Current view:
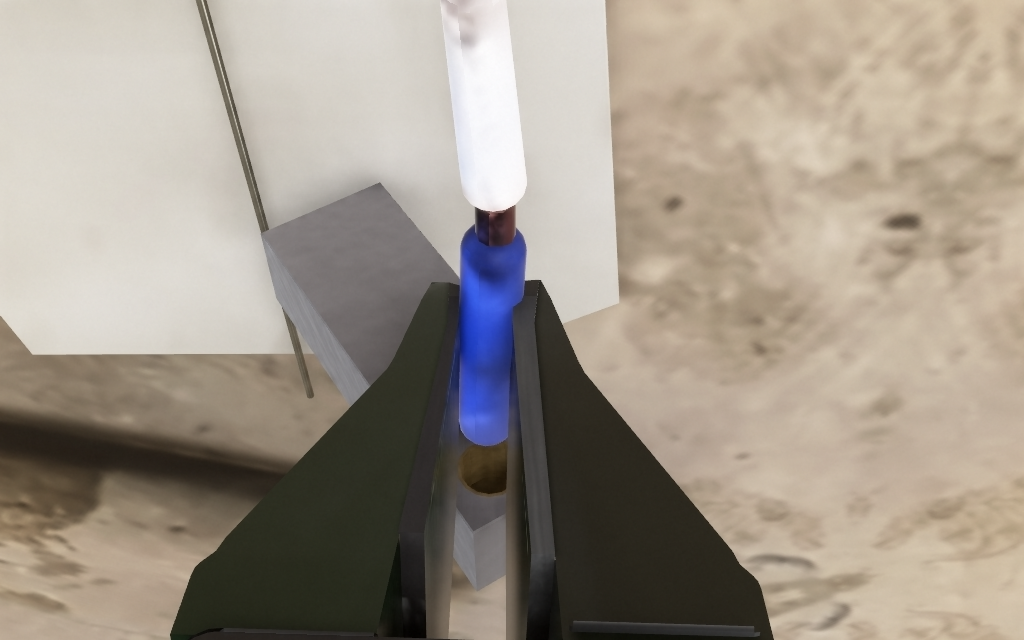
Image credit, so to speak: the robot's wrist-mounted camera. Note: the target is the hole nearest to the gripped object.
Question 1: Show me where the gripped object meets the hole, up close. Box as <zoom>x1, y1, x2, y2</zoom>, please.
<zoom>360, 330, 600, 570</zoom>
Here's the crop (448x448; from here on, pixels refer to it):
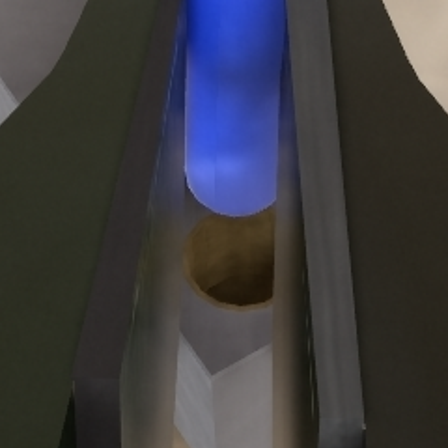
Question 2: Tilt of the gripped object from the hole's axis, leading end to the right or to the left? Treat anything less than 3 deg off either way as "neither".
neither
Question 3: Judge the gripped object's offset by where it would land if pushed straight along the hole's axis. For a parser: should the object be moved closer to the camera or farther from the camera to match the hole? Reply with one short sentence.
It should be moved closer to the camera.
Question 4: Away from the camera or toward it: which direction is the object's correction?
Toward the camera.
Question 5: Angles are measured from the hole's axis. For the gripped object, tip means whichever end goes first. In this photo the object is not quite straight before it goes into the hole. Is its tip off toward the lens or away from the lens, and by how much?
Away from the lens, 2°
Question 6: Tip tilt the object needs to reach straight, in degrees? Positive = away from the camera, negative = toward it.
-2°
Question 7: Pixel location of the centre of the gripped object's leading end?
(237, 184)
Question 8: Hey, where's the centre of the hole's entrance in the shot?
(244, 256)
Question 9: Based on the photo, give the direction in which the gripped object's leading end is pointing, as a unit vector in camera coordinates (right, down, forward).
[0.00, 0.62, 0.79]
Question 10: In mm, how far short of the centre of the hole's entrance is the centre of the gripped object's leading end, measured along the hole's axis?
5.6 mm
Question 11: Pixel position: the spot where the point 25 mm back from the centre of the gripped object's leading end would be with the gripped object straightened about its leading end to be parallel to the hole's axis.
(230, 20)
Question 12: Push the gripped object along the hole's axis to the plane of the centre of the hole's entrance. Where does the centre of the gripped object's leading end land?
(238, 217)
